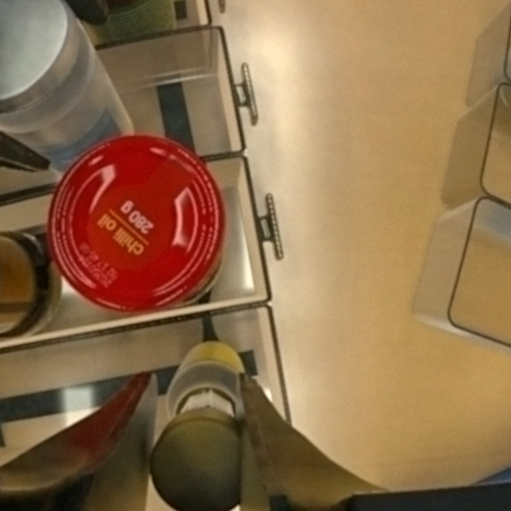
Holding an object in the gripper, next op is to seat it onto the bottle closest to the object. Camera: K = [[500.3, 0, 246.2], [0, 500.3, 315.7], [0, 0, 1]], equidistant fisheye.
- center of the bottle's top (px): (206,429)
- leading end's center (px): (204,452)
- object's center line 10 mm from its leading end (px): (203,461)
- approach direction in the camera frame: [-0.05, -0.04, 1.00]
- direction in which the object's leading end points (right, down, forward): [-0.05, 0.03, 1.00]
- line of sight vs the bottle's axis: 15°
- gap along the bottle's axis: 31 mm
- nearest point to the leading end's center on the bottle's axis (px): (203,458)
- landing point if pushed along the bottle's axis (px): (207,425)
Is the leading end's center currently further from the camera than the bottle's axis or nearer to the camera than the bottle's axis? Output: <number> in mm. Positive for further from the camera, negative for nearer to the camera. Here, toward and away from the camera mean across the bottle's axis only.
-2
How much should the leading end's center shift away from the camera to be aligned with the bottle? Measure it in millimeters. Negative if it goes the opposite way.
2
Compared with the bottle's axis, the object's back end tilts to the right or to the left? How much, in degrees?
0°
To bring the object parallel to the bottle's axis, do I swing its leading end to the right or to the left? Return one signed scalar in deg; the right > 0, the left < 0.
0
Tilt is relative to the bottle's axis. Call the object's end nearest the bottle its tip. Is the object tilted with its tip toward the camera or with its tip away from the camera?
It's tilted 4° with its tip away from the camera.
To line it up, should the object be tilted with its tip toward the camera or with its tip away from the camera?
Tilt it 4° with its tip toward the camera.
